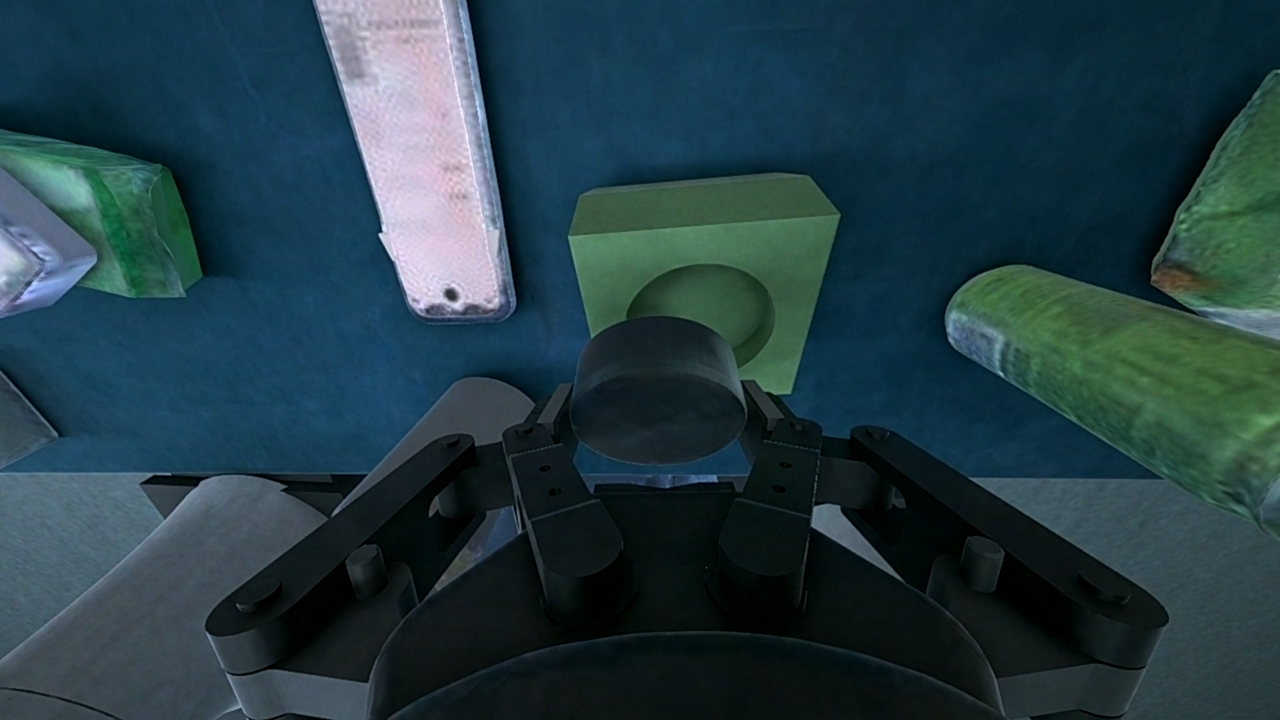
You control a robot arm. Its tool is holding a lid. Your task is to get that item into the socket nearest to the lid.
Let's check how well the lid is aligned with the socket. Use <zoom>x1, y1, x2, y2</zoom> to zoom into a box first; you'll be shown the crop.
<zoom>470, 90, 870, 490</zoom>
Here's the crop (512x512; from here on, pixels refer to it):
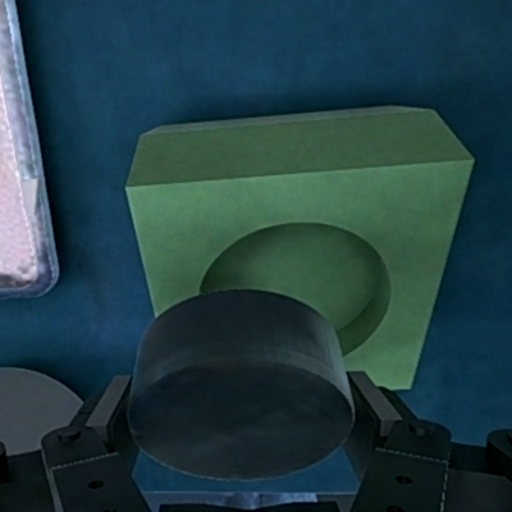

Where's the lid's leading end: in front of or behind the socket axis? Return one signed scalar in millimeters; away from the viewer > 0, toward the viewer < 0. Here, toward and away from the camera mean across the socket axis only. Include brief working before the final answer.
Leading end at [238, 362], socket at [293, 306]
Gap along the axis ≈ 30.2 mm
Pushed straight in, it lands at [236, 299]
Its miss has a component of 12.8 px toward the viewer
Scale that way ≈ 2.2 px/mm
Offset = 12.8 / 2.2 = 5.8 mm
Answer: -5.8

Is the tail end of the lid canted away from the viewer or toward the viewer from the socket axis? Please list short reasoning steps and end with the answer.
Leading end at [238, 362]
20 mm back along its center line: [240, 418]
If it were straight, that would be at [240, 415]
The difference has a component of 3.3 px away from the viewer
At about 2.23 px/mm, that's 3.3 / 2.23 = 1.5 mm
Its tail end leans asin(1.5 / 20) = 4° that way, so its leading end points toward the viewer
Answer: away
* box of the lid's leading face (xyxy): [137, 288, 339, 417]
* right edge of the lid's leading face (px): [340, 353]
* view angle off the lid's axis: 51 degrees
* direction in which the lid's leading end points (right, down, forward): [0.00, -0.75, 0.66]
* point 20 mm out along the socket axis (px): [299, 346]
